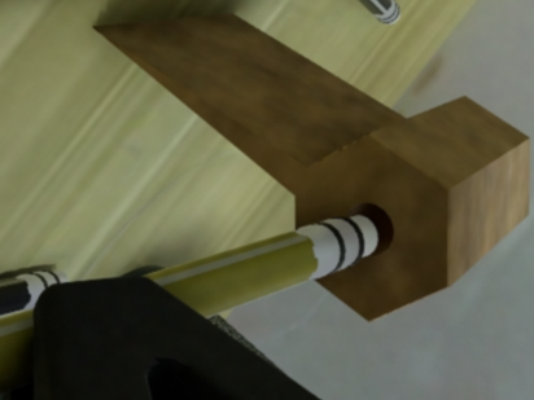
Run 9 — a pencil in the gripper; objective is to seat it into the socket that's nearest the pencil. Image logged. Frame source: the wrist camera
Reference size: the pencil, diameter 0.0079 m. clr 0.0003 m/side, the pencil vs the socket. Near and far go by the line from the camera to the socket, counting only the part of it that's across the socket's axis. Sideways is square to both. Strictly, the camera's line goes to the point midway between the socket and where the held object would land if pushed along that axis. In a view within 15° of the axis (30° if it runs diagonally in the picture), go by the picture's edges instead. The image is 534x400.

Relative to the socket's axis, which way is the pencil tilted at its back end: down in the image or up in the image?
Up
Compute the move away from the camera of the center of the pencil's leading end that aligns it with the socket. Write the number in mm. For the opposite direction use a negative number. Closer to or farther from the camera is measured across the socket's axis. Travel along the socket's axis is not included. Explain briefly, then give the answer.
Leading end at (362, 234), socket at (368, 229)
Gap along the axis ≈ 0.7 mm
Pushed straight in, it lands at (364, 233)
Its miss has a component of 5.9 px farther from the camera
Scale that way ≈ 5.52 px/mm
Offset = 5.9 / 5.52 = 1.1 mm
So: -1.1
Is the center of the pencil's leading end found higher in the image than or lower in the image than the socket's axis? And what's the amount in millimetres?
0.3 mm lower
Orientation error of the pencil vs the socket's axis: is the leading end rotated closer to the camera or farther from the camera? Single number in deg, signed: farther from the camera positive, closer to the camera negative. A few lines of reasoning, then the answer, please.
Leading end at (362, 234)
50 mm back along its center line: (131, 311)
If it were straight, that would be at (198, 336)
The difference has a component of 52.0 px farther from the camera
At about 6.69 px/mm, that's 52.0 / 6.69 = 7.8 mm
Its back end leans asin(7.8 / 50) = 9° that way, so its leading end points closer to the camera
So: -9
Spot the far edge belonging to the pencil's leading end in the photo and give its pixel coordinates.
(349, 243)
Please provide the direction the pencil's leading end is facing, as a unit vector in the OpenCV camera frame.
[0.61, -0.05, 0.79]
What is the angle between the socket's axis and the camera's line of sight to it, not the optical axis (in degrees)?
27
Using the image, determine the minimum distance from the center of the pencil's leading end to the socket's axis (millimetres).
1.1
